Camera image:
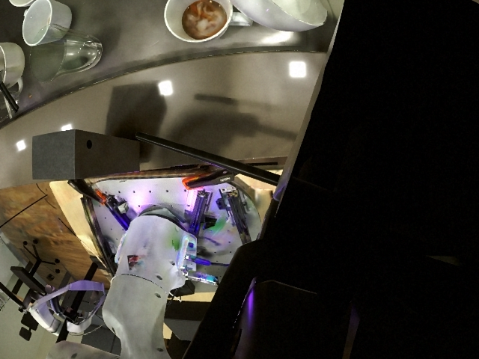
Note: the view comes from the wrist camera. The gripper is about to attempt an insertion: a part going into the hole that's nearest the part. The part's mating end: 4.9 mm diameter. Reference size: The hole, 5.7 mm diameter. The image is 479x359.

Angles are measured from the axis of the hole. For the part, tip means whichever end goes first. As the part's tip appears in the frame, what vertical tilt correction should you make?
Tip tilted down

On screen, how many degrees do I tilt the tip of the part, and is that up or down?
16°, down

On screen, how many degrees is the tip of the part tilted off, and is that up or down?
16°, up

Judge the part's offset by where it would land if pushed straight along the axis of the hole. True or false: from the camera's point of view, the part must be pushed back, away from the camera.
False

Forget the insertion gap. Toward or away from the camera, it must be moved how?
Toward the camera

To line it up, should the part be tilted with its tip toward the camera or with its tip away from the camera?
Tilt it 13° with its tip toward the camera.

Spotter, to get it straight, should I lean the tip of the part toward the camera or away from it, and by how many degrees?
Toward the camera, 13°

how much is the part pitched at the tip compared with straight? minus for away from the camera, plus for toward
-13°

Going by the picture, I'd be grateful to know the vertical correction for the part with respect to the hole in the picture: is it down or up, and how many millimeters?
Down, 3.3 mm
